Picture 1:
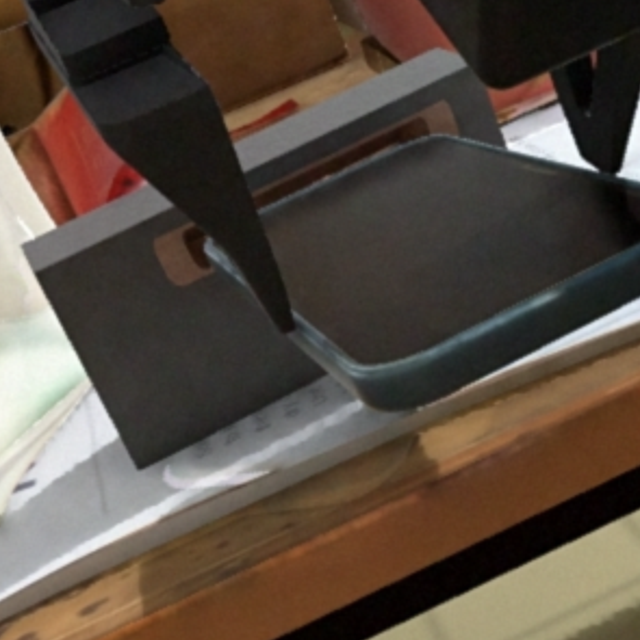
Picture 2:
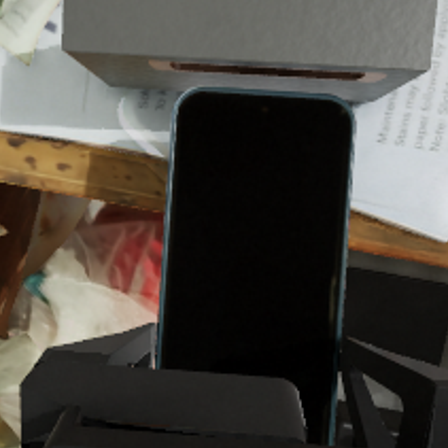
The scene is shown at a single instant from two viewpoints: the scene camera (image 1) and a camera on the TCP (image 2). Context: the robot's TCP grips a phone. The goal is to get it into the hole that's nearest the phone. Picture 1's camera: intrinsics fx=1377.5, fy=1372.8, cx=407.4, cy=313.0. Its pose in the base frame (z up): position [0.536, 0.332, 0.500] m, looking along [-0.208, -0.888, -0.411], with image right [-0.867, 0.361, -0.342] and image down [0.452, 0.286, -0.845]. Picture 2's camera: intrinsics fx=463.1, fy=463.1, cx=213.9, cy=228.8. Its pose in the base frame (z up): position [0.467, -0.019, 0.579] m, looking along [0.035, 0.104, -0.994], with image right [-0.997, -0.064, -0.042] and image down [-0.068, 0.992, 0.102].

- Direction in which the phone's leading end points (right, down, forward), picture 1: [-0.33, -0.20, 0.92]
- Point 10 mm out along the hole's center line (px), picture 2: (264, 94)
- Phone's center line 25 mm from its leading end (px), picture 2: (260, 147)
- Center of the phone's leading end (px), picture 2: (264, 91)
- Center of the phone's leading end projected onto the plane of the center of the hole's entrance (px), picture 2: (266, 71)
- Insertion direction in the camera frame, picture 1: [-0.36, -0.29, 0.89]
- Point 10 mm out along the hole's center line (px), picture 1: (322, 199)
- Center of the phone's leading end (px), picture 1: (321, 198)

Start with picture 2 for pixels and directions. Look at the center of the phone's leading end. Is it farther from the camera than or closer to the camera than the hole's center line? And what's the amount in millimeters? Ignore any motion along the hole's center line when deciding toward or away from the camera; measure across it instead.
0.2 mm closer

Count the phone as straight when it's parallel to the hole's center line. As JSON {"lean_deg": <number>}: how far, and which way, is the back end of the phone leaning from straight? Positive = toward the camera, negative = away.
{"lean_deg": 5.4}

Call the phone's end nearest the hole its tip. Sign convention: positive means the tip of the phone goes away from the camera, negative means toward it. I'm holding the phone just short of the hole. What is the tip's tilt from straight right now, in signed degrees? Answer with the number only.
5.4
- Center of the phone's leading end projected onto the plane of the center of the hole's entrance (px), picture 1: (312, 192)
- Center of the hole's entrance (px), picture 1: (312, 193)
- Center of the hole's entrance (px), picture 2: (265, 71)

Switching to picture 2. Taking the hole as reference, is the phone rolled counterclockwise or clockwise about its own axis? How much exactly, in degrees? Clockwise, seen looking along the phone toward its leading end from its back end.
1.1° clockwise
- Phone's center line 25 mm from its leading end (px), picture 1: (345, 209)
